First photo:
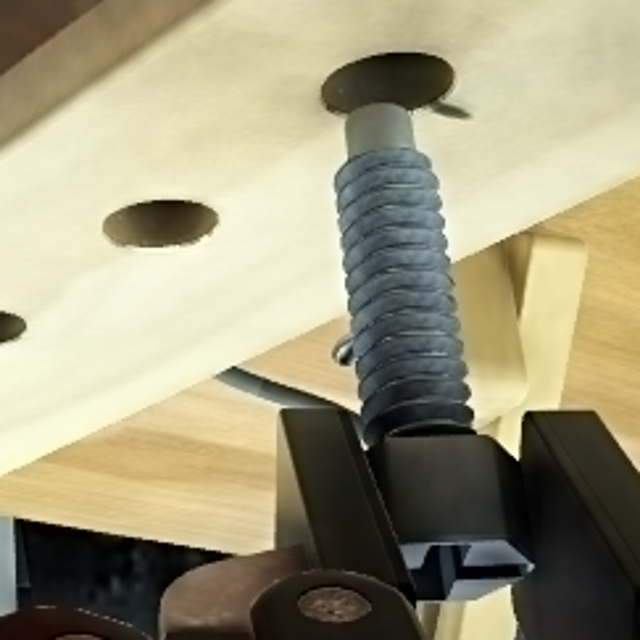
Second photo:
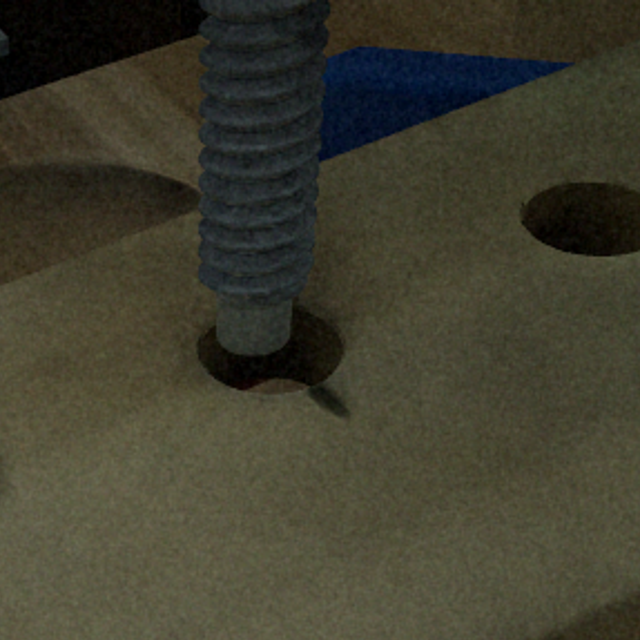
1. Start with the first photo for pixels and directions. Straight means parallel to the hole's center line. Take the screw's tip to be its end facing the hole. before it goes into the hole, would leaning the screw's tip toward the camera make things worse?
no
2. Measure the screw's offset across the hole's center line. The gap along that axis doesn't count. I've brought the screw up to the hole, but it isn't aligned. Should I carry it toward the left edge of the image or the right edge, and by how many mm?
The right edge, 1.6 mm
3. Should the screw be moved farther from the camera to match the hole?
No
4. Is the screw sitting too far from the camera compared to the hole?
Yes
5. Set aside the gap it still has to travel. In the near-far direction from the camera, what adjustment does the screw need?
Move it nearer the camera.
